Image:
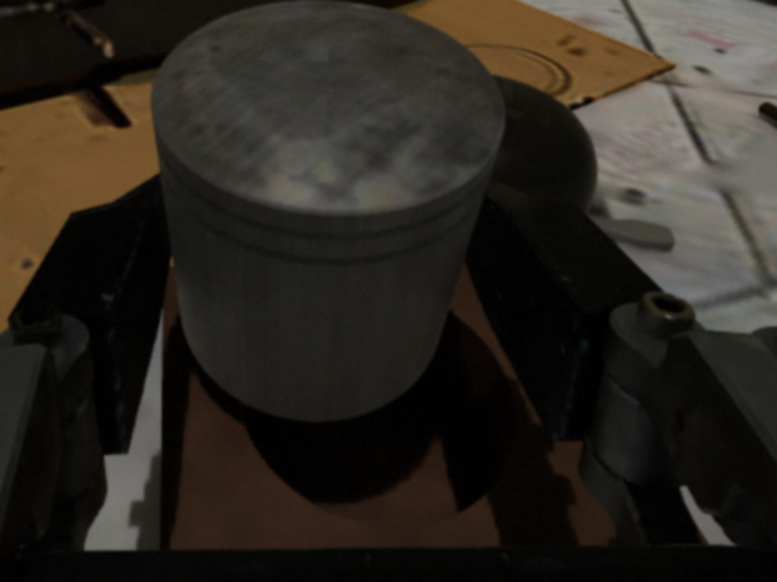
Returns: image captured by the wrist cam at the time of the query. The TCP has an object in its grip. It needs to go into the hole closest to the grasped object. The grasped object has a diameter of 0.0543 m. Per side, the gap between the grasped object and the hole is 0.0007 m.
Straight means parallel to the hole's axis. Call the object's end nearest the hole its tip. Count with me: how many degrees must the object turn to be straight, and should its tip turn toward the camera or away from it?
8 degrees, toward the camera.

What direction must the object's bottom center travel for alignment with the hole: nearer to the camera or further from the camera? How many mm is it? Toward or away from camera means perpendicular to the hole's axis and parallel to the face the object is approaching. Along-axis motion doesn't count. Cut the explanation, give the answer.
Nearer, 10 mm

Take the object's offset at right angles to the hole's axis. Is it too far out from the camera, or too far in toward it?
Too far out from the camera, 10 mm.
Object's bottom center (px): (310, 293)
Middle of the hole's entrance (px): (374, 382)
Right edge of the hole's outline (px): (516, 408)
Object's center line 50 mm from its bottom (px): (325, 103)
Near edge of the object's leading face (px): (288, 418)
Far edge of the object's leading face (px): (327, 201)
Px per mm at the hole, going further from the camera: 4.2
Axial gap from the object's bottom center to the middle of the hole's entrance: 12 mm
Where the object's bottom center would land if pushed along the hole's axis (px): (307, 333)
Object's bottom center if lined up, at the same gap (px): (381, 342)
